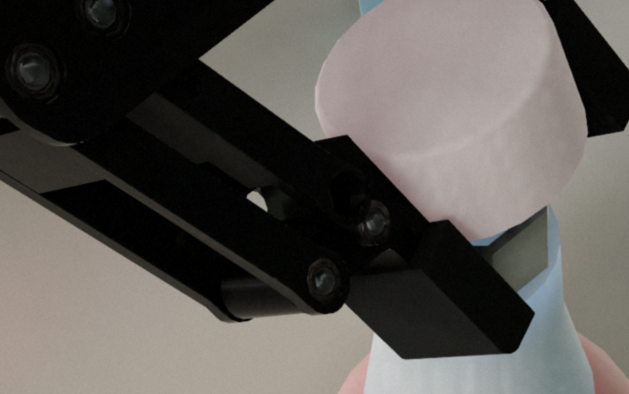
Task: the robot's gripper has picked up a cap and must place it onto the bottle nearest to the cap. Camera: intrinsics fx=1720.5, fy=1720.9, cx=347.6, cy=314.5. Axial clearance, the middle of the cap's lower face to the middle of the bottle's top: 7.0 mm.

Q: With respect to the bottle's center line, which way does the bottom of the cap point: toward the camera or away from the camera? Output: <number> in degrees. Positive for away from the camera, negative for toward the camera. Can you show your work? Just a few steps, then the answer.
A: Bottom at (469, 150)
10 mm back along its center line: (446, 95)
If it were straight, that would be at (465, 99)
The difference has a component of 7.3 px away from the camera
At about 6.48 px/mm, that's 7.3 / 6.48 = 1.1 mm
Its upper end leans asin(1.1 / 10) = 6° that way, so its bottom points toward the camera
So: -6
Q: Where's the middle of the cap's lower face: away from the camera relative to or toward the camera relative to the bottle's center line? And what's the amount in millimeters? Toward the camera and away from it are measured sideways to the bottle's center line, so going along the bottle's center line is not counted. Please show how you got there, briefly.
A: Bottom at (469, 150), bottle at (457, 180)
Gap along the axis ≈ 7.0 mm
Pushed straight on, it lands at (472, 184)
Its miss has a component of 4.6 px toward the camera
Scale that way ≈ 6.27 px/mm
Offset = 4.6 / 6.27 = 0.7 mm
So: toward, 0.7 mm
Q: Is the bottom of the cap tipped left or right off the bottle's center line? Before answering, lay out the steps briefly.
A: Bottom at (469, 150)
10 mm back along its center line: (446, 95)
If it were straight, that would be at (465, 99)
The difference has a component of 19.5 px left
At about 8.35 px/mm, that's 19.5 / 8.35 = 2.3 mm
Its upper end leans asin(2.3 / 10) = 13° that way, so its bottom points right
So: right
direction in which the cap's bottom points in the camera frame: [0.34, 0.59, 0.73]
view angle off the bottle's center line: 37°
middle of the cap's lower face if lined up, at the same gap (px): (454, 147)
